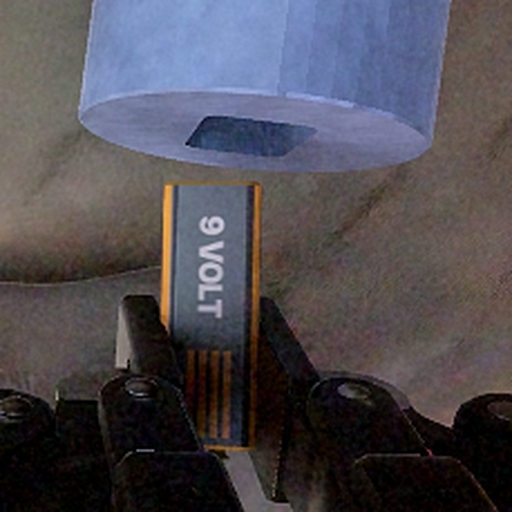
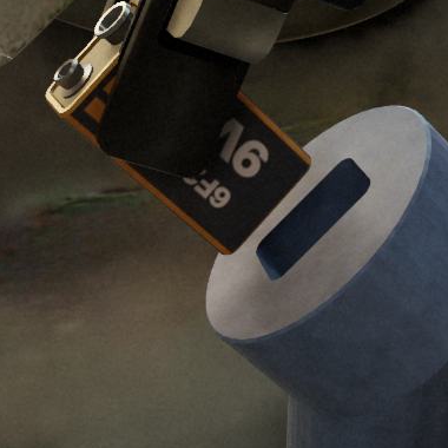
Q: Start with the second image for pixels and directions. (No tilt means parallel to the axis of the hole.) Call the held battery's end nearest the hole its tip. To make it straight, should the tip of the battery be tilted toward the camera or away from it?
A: The tip should be tilted 6° toward the camera.
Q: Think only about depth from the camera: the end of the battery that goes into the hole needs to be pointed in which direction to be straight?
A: Toward the camera
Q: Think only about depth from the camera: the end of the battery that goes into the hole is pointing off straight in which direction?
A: Away from the camera
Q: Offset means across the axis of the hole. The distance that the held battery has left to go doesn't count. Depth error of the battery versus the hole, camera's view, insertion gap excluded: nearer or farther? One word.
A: farther
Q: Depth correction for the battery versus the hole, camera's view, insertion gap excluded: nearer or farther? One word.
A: nearer
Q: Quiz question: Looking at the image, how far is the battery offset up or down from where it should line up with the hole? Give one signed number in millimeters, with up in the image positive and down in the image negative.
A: -4 mm
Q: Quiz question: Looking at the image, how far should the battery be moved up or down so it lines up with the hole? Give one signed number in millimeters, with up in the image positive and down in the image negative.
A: +4 mm
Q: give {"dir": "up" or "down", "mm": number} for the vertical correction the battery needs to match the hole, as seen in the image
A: {"dir": "up", "mm": 4}
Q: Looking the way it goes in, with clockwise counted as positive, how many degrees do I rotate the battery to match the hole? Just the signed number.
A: +7
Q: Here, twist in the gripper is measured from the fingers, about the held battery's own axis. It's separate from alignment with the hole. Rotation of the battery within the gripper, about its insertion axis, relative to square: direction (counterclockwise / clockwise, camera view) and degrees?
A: counterclockwise, 8°
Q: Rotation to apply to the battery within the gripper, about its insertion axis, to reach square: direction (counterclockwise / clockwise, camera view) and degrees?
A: clockwise, 8°
